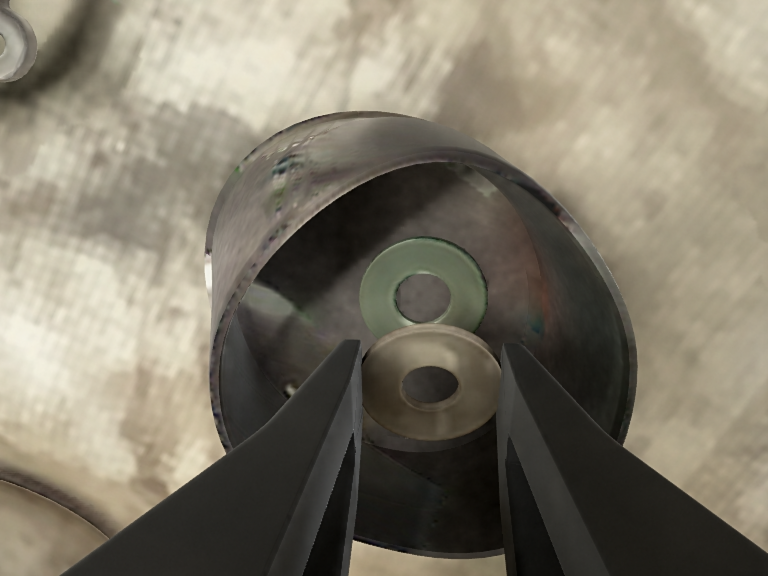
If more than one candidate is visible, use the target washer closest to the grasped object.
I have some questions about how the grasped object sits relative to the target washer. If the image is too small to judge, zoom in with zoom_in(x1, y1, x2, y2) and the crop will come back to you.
zoom_in(240, 160, 590, 510)
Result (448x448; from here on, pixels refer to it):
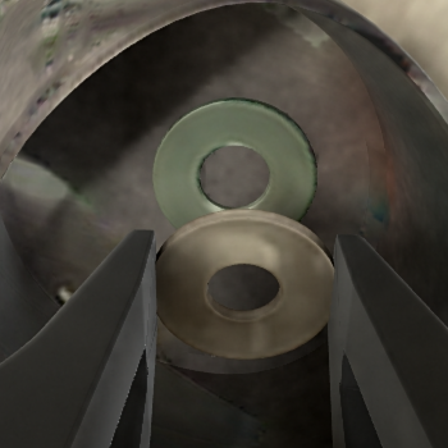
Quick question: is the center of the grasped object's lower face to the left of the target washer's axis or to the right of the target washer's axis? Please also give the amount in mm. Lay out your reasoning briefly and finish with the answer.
Leading end at [243, 282], target washer at [234, 178]
Gap along the axis ≈ 33.3 mm
Pushed straight on, it lands at [237, 179]
Its miss has a component of 2.7 px to the right
Scale that way ≈ 6.28 px/mm
Offset = 2.7 / 6.28 = 0.4 mm
Answer: 0.4 mm right
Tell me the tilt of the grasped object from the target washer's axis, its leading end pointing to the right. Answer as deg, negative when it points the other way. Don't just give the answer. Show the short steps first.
Leading end at [243, 282]
10 mm back along its center line: [243, 339]
If it were straight, that would be at [245, 324]
The difference has a component of 3.1 px to the left
At about 8.56 px/mm, that's 3.1 / 8.56 = 0.4 mm
Its back end leans asin(0.4 / 10) = 2° that way, so its leading end points to the right
Answer: 2
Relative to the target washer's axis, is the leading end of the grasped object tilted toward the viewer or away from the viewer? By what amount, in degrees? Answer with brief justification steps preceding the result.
Leading end at [243, 282]
10 mm back along its center line: [243, 339]
If it were straight, that would be at [245, 324]
The difference has a component of 15.1 px away from the viewer
At about 7.34 px/mm, that's 15.1 / 7.34 = 2.1 mm
Its back end leans asin(2.1 / 10) = 12° that way, so its leading end points toward the viewer
Answer: 12° toward
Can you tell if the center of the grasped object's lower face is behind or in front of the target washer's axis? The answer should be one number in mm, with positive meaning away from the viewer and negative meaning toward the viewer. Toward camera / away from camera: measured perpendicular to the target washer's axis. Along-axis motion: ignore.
0.2
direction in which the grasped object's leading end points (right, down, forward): [0.05, -0.56, 0.83]
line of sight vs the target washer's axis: 23°
